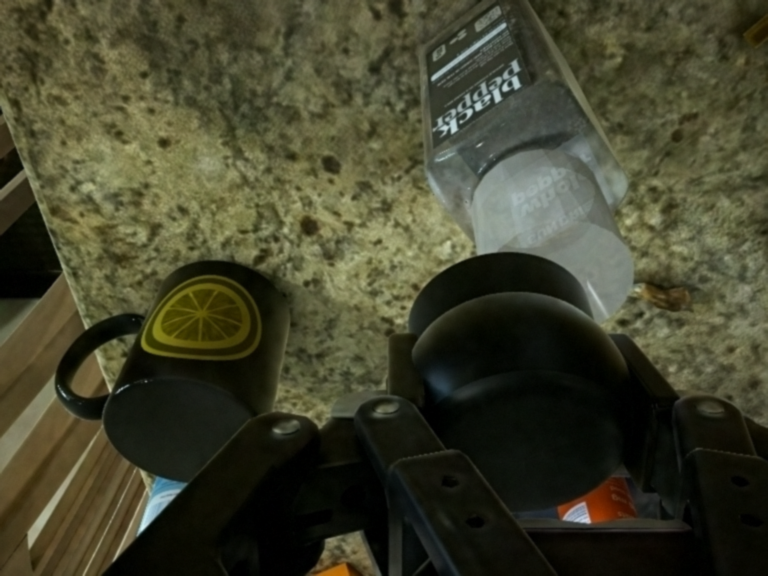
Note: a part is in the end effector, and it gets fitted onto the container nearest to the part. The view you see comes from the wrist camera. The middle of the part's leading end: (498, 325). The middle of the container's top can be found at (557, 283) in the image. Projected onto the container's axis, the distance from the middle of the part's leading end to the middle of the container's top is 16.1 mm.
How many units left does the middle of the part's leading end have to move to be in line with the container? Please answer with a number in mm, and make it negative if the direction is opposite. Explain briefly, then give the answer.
Leading end at (498, 325), container at (557, 283)
Gap along the axis ≈ 16.1 mm
Pushed straight on, it lands at (491, 287)
Its miss has a component of 64.8 px left
Scale that way ≈ 3.63 px/mm
Offset = 64.8 / 3.63 = 17.9 mm
So: -17.9
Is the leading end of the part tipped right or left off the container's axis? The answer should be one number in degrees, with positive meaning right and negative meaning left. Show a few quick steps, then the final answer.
Leading end at (498, 325)
30 mm back along its center line: (514, 411)
If it were straight, that would be at (512, 412)
The difference has a component of 2.2 px right
At about 4.42 px/mm, that's 2.2 / 4.42 = 0.5 mm
Its rear end leans asin(0.5 / 30) = 1° that way, so its leading end points left
So: -1
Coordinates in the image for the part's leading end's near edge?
(478, 254)
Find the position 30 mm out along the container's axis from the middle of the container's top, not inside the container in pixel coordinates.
(579, 358)
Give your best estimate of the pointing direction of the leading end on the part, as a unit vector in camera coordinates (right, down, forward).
[0.01, -0.61, 0.79]
